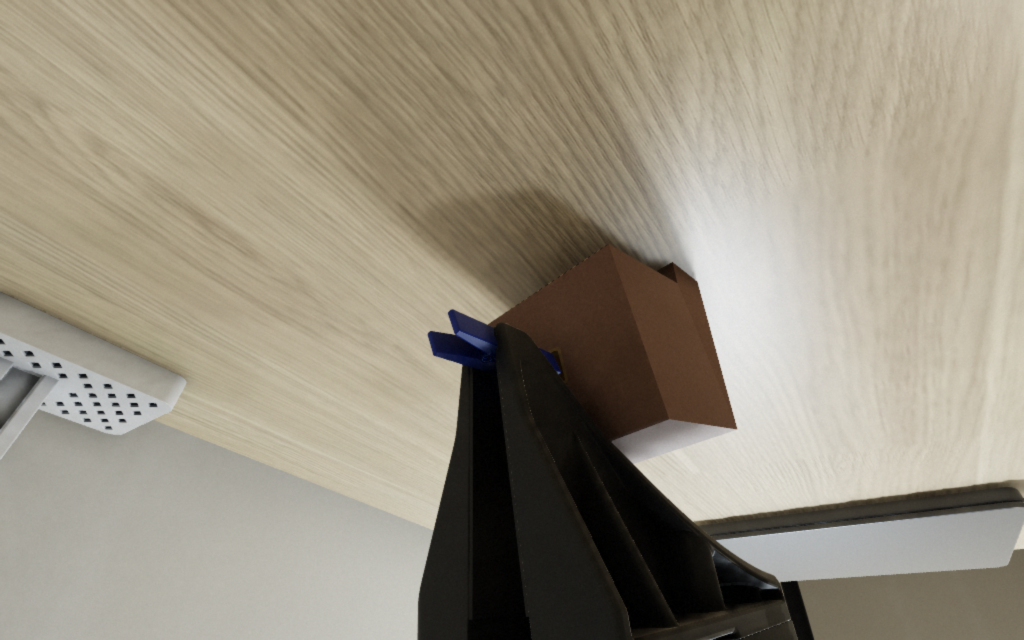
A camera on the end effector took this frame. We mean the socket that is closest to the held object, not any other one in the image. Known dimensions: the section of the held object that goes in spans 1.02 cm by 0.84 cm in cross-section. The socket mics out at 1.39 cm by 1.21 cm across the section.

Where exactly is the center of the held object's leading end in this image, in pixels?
x=547, y=371
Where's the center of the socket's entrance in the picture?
x=546, y=373
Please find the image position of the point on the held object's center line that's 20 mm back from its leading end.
x=506, y=355
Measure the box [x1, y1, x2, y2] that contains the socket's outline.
[528, 349, 565, 397]
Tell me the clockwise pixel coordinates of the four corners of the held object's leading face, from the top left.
x=533, y=370, x=553, y=353, x=562, y=372, x=541, y=389
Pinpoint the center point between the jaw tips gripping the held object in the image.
x=498, y=336
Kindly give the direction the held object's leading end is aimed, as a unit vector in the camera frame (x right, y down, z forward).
[0.66, 0.30, 0.69]
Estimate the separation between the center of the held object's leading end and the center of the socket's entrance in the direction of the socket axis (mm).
6.9
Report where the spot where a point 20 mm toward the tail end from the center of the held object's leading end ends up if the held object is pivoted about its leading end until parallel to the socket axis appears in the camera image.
x=503, y=361
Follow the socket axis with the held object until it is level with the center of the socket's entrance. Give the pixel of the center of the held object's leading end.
x=561, y=374
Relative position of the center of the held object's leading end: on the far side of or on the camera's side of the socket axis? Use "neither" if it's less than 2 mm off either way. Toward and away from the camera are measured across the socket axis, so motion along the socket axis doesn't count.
Camera's side
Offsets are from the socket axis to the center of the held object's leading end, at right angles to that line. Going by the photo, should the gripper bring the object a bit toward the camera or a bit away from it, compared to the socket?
A bit away from the camera, 6.5 mm.
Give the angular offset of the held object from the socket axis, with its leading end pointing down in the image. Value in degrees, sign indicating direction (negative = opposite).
5
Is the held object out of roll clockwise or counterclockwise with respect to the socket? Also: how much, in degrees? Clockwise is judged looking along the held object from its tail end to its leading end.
15° counterclockwise
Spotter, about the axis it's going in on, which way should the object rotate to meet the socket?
Clockwise
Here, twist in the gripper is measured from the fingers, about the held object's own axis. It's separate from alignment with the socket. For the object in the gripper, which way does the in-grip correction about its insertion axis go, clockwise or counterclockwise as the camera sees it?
clockwise
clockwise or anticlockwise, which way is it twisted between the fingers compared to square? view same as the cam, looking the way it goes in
anticlockwise
